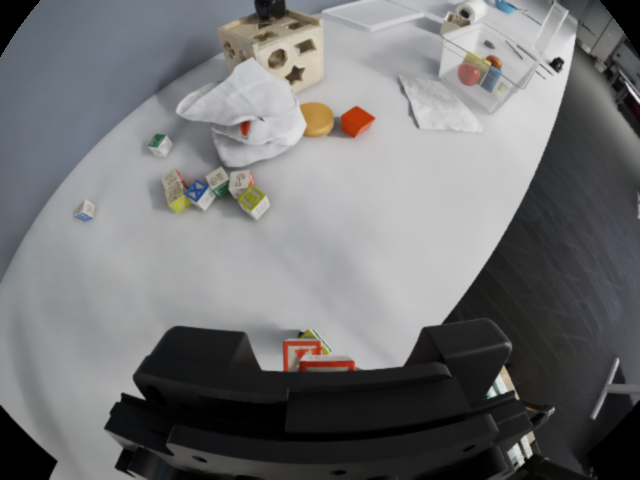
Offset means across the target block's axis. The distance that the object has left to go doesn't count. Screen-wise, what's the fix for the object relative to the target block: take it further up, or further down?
Take it further up on the screen.
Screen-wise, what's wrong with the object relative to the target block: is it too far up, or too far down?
It's too far down on the screen.
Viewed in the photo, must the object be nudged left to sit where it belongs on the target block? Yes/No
Yes
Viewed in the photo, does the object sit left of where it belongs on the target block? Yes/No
No
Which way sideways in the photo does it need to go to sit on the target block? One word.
left
